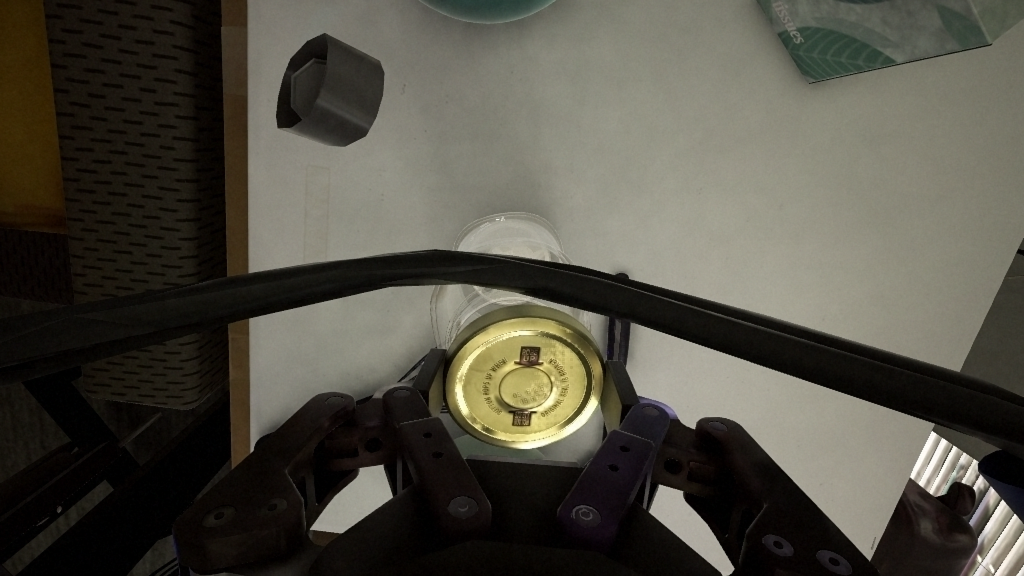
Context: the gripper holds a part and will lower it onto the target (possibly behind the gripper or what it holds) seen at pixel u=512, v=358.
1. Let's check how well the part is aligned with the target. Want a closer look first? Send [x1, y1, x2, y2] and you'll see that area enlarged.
[350, 280, 620, 550]
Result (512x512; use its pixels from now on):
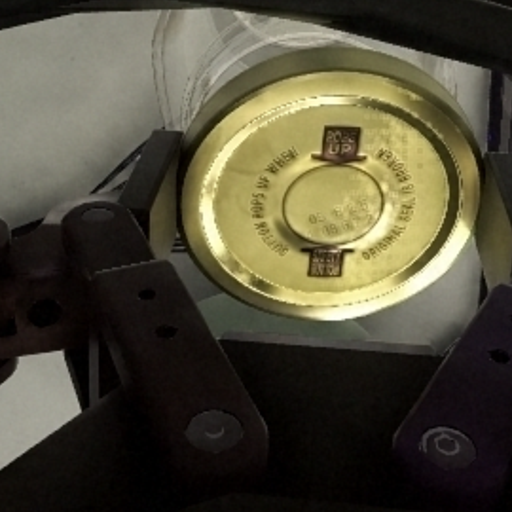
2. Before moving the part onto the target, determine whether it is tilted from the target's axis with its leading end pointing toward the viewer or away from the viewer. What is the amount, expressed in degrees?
9 deg toward
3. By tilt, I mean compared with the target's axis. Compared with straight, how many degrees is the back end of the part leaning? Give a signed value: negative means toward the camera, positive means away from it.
+9°
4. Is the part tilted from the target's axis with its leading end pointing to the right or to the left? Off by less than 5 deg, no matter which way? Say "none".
none
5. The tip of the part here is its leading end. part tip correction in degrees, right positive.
2
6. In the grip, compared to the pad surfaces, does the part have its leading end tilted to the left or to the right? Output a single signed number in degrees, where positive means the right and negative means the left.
-7
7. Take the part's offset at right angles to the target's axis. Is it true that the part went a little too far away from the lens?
Yes
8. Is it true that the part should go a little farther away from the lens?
No
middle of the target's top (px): [308, 148]
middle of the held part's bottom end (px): [327, 178]
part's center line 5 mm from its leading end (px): [329, 192]
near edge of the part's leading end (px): [322, 45]
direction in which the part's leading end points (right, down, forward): [-0.07, -0.44, 0.90]
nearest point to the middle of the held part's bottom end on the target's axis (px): [309, 168]
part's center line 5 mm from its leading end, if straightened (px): [328, 189]
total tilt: 10 deg
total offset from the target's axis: 4.8 mm
